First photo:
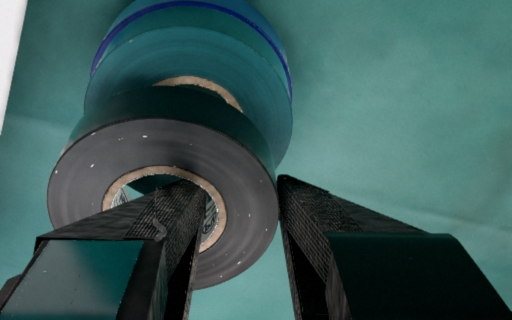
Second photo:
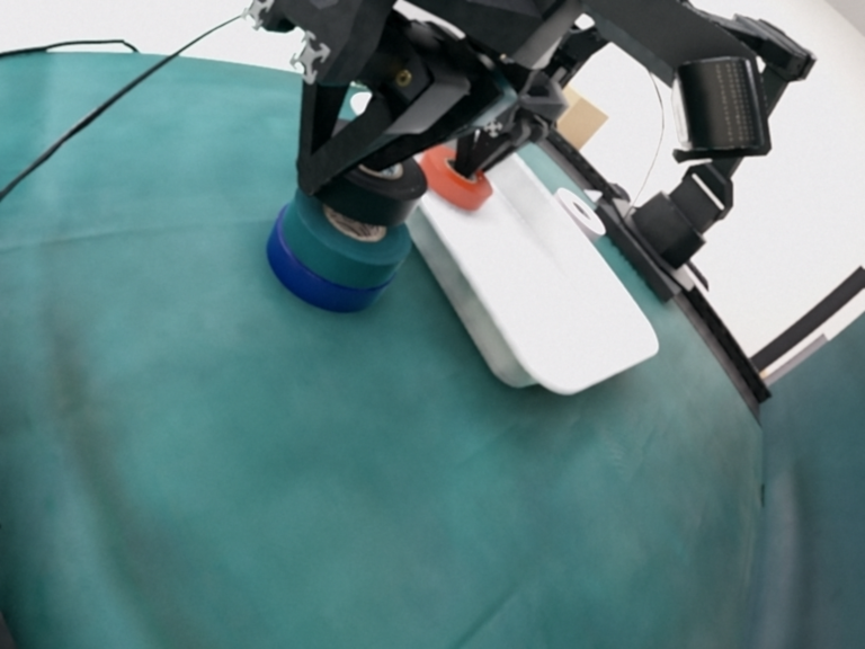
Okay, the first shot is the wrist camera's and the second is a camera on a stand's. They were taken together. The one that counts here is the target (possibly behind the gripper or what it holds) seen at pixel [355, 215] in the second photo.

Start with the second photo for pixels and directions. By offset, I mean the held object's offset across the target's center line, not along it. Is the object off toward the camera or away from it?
away
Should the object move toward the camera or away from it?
toward
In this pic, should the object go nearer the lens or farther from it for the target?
Nearer
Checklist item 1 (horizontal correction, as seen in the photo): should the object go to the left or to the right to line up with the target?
Right
